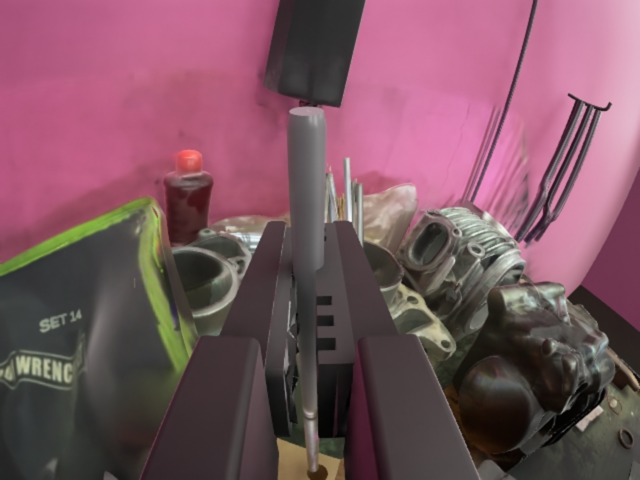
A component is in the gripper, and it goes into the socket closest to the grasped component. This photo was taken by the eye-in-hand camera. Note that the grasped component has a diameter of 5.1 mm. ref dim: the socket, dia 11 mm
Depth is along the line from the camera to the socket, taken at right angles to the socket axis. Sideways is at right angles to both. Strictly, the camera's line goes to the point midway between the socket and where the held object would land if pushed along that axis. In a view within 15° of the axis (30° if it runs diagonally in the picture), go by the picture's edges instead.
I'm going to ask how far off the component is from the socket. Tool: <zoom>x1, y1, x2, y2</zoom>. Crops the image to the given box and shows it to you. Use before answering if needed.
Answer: <zoom>250, 380, 350, 480</zoom>
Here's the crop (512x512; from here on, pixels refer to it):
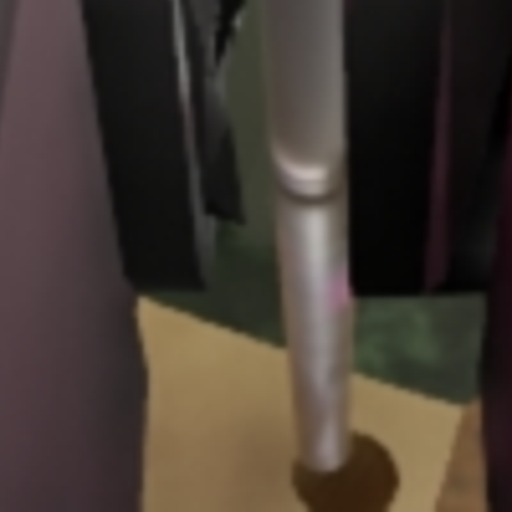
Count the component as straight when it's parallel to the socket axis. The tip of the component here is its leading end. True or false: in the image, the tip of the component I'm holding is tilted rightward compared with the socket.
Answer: True
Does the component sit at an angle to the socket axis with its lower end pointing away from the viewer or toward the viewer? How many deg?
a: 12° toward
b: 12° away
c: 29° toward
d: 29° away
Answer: b
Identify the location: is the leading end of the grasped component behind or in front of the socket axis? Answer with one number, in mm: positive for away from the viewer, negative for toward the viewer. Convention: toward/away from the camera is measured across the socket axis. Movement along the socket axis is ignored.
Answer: -1.9
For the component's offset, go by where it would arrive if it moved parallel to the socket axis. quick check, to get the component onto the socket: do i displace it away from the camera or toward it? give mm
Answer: away from the camera, 1.9 mm
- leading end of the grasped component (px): (323, 451)
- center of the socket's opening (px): (345, 476)
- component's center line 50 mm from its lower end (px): (318, 310)
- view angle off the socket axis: 22°
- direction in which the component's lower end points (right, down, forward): [-0.01, 0.79, 0.62]
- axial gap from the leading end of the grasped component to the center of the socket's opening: 7.9 mm
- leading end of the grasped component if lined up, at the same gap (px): (362, 452)
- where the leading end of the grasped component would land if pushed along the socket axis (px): (308, 475)
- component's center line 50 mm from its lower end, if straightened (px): (451, 234)
